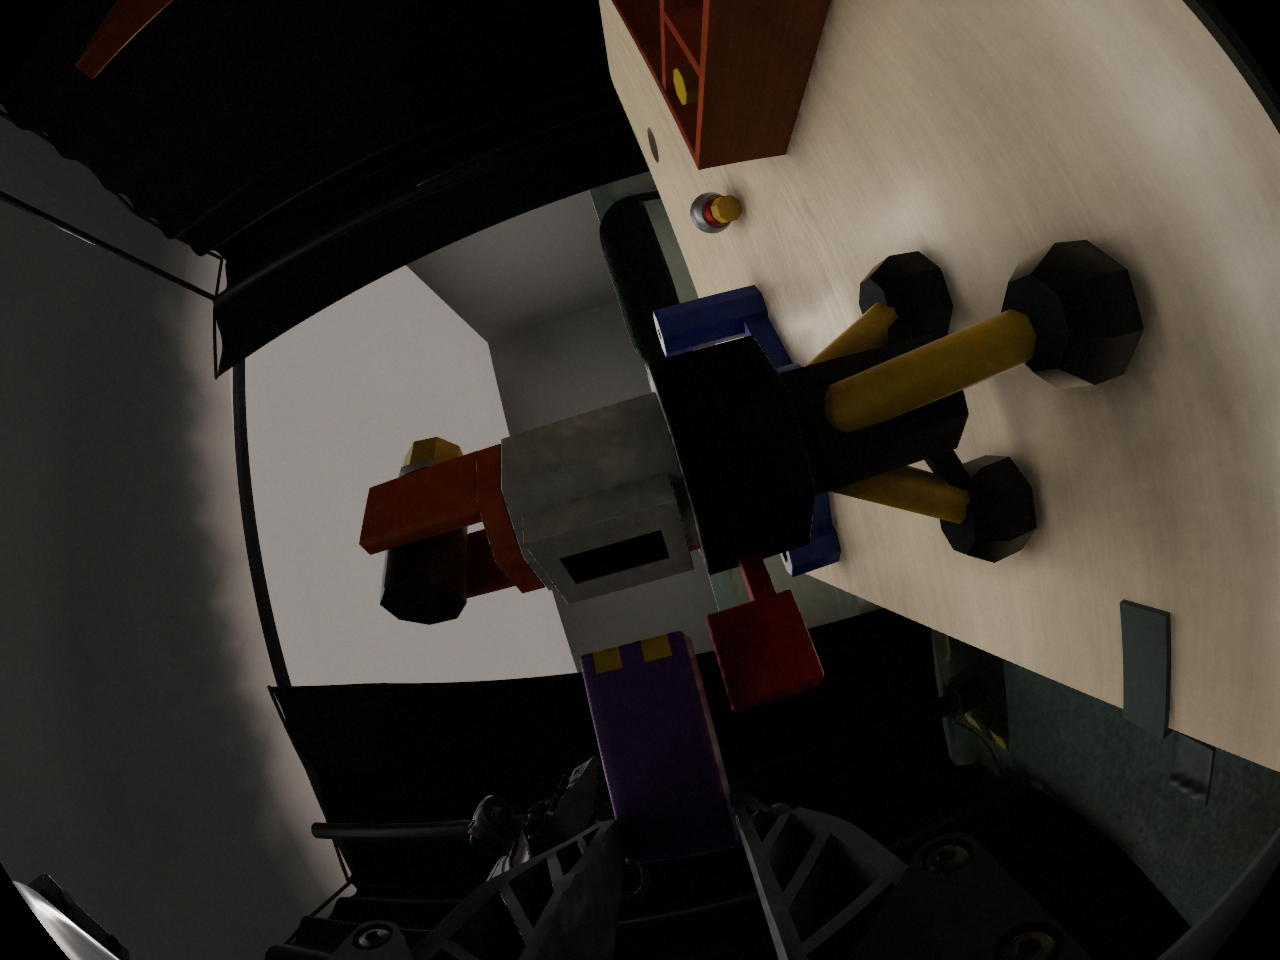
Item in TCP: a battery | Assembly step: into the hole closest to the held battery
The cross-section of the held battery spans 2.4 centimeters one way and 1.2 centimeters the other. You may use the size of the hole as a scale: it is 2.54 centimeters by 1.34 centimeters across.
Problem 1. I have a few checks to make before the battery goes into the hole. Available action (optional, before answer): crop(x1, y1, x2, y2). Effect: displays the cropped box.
crop(330, 370, 870, 910)
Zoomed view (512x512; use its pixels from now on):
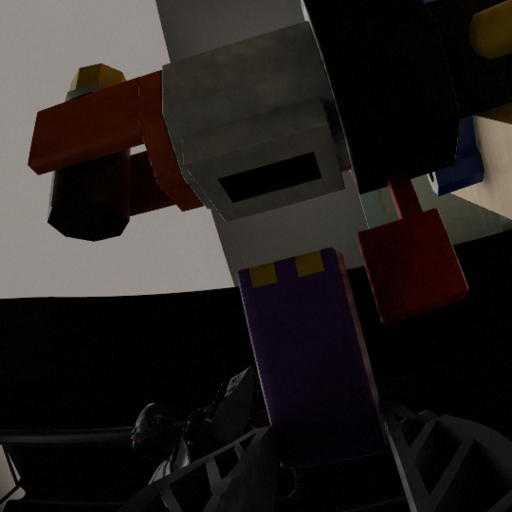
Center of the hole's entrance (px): [271, 178]
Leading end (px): [289, 260]
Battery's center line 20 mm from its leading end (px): [308, 341]
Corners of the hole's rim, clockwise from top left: [216, 178], [313, 151], [322, 178], [233, 203]
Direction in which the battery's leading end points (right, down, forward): [-0.22, -0.88, 0.43]
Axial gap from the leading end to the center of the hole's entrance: 22.7 mm
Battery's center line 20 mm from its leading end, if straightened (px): [306, 339]

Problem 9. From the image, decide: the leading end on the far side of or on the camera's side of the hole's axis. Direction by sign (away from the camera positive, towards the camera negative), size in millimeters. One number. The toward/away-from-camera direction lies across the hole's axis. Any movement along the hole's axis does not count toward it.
1.9

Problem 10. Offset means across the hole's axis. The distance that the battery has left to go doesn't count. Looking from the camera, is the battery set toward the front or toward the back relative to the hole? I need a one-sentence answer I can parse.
It is set toward the back.

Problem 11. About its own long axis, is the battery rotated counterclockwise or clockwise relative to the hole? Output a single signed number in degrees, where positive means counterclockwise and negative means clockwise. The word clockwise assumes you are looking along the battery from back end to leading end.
5

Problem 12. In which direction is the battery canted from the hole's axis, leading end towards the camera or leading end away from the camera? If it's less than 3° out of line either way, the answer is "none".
Towards

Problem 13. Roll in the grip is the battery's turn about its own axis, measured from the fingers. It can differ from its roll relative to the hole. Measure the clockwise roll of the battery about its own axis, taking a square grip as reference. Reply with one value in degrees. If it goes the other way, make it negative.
-5

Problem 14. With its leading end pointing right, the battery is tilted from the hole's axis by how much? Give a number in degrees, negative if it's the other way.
-1

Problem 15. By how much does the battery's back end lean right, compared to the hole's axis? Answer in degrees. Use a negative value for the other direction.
1
